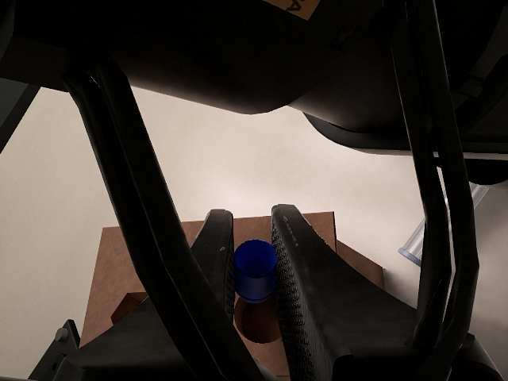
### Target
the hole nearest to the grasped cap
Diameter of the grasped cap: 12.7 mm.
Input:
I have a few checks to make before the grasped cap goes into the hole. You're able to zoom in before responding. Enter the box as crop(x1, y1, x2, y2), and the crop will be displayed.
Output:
crop(150, 201, 330, 381)
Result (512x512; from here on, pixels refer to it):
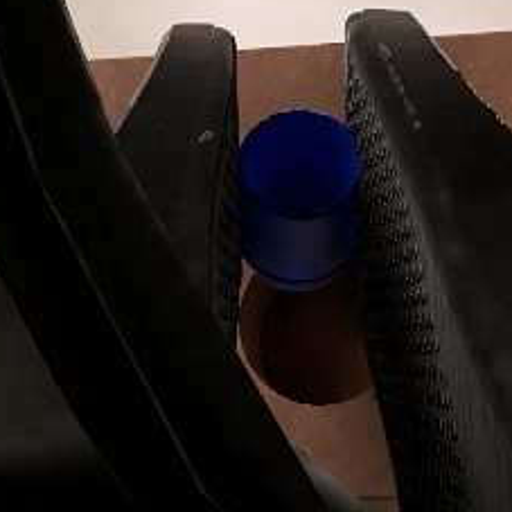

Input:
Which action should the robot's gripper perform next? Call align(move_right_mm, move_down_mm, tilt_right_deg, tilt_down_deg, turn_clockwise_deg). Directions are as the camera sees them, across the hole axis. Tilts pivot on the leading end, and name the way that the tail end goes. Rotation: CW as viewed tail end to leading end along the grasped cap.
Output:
align(1.2, 5.5, -12, 9, 0)

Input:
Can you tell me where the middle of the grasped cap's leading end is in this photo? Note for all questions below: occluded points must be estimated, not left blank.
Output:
[297, 245]

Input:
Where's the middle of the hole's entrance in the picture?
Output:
[321, 316]

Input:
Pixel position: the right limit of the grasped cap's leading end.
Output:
[351, 247]

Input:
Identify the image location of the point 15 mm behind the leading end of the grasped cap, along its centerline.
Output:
[300, 169]

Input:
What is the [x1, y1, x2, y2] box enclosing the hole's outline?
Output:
[238, 234, 406, 405]

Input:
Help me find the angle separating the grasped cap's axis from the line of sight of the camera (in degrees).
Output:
27 degrees

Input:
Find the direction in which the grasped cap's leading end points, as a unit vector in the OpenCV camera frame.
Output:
[-0.01, 0.63, 0.78]

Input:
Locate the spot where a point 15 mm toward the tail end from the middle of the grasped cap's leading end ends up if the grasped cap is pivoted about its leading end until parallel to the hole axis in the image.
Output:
[266, 195]

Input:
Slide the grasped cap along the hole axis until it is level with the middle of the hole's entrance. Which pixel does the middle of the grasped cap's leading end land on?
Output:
[309, 265]
